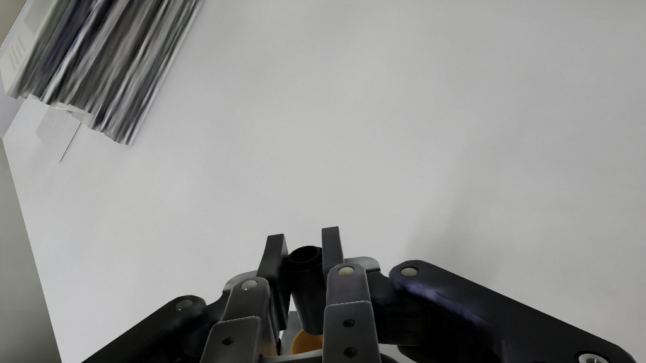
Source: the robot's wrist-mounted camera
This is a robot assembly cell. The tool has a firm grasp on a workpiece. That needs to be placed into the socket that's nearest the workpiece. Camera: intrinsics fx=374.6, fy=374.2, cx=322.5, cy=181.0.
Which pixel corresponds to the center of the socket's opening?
[316, 345]
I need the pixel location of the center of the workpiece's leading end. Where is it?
[320, 322]
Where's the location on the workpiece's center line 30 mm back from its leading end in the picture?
[306, 261]
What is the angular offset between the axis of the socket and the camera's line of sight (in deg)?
39 degrees
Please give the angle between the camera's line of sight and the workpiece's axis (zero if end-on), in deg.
53 degrees
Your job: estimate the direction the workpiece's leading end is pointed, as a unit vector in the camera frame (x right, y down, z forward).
[0.19, 0.94, 0.30]
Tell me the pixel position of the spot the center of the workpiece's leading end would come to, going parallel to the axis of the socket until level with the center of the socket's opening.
[326, 343]
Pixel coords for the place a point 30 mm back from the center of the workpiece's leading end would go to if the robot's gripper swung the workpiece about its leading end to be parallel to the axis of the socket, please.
[306, 270]
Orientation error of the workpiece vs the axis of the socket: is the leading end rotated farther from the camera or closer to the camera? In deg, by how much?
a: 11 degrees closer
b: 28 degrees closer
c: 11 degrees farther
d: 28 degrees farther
a
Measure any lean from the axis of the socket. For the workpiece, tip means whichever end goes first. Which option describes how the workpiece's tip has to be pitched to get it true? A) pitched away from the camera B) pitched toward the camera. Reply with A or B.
A
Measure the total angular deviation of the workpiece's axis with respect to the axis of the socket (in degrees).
11 degrees
